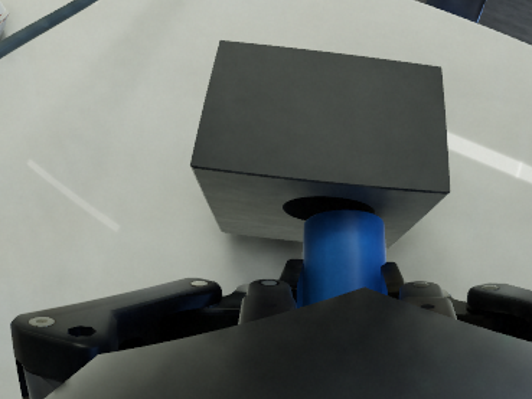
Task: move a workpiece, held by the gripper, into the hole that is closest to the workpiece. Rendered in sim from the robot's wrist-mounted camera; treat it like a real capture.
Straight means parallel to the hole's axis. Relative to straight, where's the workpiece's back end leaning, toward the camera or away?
It's leaning toward the camera.
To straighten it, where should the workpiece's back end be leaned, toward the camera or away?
It should be leaned away from the camera.
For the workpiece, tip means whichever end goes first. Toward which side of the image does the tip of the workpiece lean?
Left
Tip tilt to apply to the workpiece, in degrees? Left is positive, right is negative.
-3°
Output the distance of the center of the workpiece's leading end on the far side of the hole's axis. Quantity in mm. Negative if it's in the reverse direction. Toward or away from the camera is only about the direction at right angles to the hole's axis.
1
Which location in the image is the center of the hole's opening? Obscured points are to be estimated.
(328, 211)
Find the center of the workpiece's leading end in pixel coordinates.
(343, 224)
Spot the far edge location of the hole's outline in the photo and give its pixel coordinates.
(328, 224)
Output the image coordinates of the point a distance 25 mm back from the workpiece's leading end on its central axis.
(344, 286)
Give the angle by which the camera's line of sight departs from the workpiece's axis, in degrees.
69 degrees
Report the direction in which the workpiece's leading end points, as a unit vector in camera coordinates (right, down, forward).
[0.00, -0.81, 0.59]
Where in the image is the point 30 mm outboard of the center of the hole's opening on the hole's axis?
(323, 287)
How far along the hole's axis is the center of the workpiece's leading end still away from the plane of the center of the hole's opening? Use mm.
5 mm
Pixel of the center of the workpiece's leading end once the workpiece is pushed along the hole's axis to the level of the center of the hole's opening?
(344, 213)
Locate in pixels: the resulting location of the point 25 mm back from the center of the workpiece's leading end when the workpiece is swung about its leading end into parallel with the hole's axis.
(340, 287)
